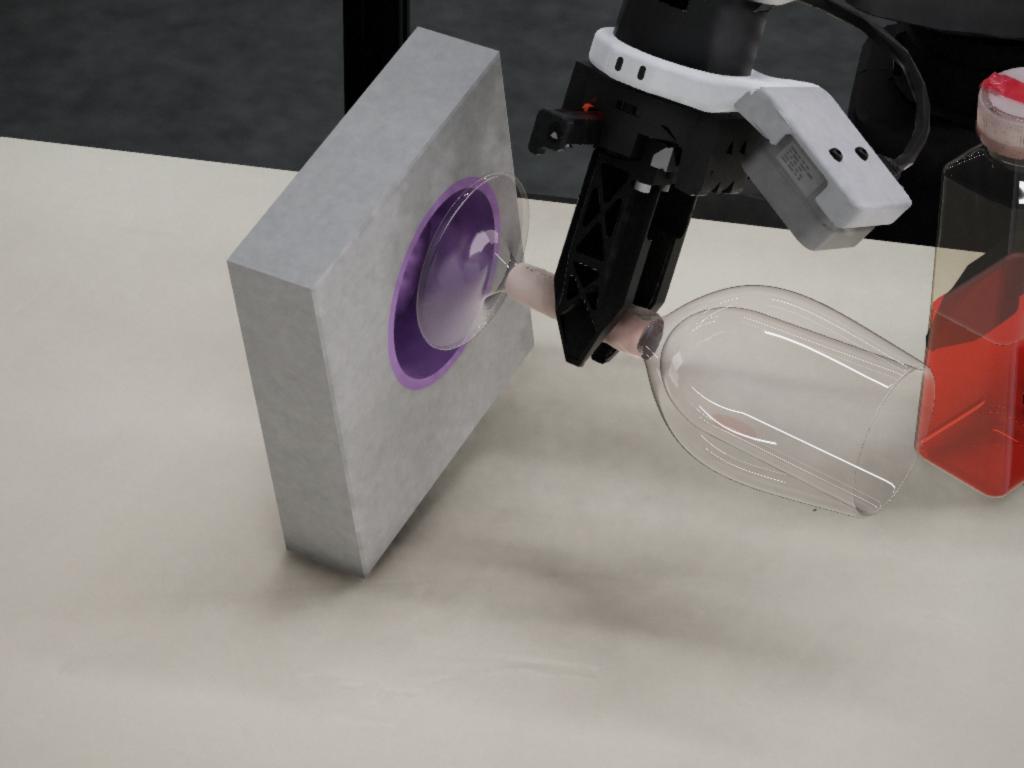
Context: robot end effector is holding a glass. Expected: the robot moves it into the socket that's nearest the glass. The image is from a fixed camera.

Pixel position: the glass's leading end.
[471, 260]
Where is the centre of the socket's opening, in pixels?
[445, 283]
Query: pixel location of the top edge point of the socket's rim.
[476, 188]
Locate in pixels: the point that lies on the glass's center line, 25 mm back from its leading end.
[528, 284]
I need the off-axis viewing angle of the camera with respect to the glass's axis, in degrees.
63
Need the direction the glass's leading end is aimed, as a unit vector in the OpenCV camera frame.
[-0.82, -0.37, 0.44]
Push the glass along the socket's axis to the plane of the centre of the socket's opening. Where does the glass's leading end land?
[459, 256]
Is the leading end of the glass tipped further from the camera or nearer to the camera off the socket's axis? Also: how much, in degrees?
3° further
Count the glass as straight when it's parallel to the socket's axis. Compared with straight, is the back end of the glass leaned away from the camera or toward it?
Toward the camera
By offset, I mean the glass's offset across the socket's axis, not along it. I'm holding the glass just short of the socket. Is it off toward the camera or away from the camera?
It's off away from the camera.
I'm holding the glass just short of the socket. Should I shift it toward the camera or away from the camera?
I should shift it toward the camera.
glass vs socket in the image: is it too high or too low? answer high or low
high
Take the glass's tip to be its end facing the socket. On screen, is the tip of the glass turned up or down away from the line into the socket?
up
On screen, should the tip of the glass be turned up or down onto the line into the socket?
down
